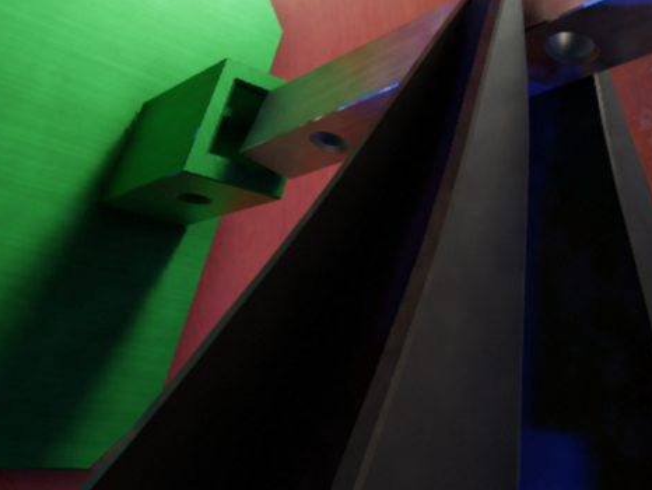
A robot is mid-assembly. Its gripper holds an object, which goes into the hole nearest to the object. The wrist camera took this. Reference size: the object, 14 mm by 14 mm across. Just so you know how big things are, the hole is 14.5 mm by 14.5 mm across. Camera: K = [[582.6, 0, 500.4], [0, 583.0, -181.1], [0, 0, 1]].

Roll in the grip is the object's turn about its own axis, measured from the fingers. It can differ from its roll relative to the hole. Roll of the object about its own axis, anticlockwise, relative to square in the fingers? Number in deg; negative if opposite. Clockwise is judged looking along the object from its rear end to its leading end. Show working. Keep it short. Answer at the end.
Across its leading end, its midline runs from (259, 166) to (286, 109)
Square in the fingers, that would run from (262, 167) to (283, 108)
So it's rolled about 6° clockwise
Answer: -6
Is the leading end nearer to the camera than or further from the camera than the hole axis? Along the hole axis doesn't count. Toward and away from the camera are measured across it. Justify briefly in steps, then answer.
Leading end at (273, 137), hole at (253, 126)
Gap along the axis ≈ 1.3 mm
Pushed straight in, it lands at (270, 138)
Its miss has a component of 14.6 px further from the camera
Scale that way ≈ 4.26 px/mm
Offset = 14.6 / 4.26 = 3.4 mm
Answer: Further
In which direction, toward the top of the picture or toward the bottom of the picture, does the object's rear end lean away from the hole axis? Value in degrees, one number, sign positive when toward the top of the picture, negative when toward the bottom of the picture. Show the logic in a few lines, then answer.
Leading end at (273, 137)
50 mm back along its center line: (413, 77)
If it were straight, that would be at (415, 82)
The difference has a component of 5.5 px toward the top of the picture
At about 5.62 px/mm, that's 5.5 / 5.62 = 1.0 mm
Its rear end leans asin(1.0 / 50) = 1° that way, so its leading end points toward the bottom of the picture
Answer: 1
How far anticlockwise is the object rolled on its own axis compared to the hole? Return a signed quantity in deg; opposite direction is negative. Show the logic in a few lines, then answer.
Across its leading end, its midline runs from (259, 166) to (286, 109)
Matched to the hole, that would run from (264, 168) to (282, 107)
So it's rolled about 9° clockwise
Answer: -9
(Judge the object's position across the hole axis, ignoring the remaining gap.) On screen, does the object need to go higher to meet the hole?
Yes
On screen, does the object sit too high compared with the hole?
No
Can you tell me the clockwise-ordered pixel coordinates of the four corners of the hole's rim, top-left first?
(235, 80), (292, 102), (271, 173), (208, 154)
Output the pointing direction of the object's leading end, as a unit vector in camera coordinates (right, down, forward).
[-0.72, 0.49, 0.49]
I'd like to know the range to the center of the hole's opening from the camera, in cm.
16.2 cm
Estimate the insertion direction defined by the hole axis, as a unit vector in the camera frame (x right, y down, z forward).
[-0.73, 0.47, 0.49]
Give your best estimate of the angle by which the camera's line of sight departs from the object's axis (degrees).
31 degrees
